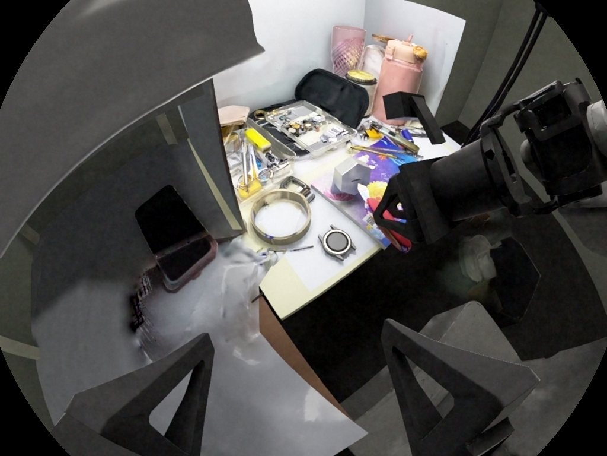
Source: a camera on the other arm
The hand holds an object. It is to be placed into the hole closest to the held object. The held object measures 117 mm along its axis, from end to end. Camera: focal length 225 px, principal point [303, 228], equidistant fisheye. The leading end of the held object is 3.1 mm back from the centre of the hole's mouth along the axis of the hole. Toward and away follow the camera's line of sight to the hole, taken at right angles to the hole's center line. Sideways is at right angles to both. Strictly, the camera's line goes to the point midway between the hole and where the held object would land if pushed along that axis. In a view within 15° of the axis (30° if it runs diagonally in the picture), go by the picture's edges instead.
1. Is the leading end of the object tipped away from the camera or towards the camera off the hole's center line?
Towards
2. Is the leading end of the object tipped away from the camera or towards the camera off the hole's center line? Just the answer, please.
Towards
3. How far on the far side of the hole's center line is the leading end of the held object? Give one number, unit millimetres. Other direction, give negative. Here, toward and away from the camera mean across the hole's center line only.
4.9
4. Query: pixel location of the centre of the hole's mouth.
[356, 179]
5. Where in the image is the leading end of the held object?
[358, 183]
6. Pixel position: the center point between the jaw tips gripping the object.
[381, 215]
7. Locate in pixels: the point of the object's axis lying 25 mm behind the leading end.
[368, 195]
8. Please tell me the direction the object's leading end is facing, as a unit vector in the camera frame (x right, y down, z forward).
[-0.40, -0.75, 0.53]
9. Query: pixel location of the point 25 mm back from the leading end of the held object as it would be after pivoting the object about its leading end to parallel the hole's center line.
[367, 194]
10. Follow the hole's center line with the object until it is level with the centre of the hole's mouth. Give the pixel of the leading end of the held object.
[357, 182]
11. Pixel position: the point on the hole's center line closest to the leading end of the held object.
[357, 181]
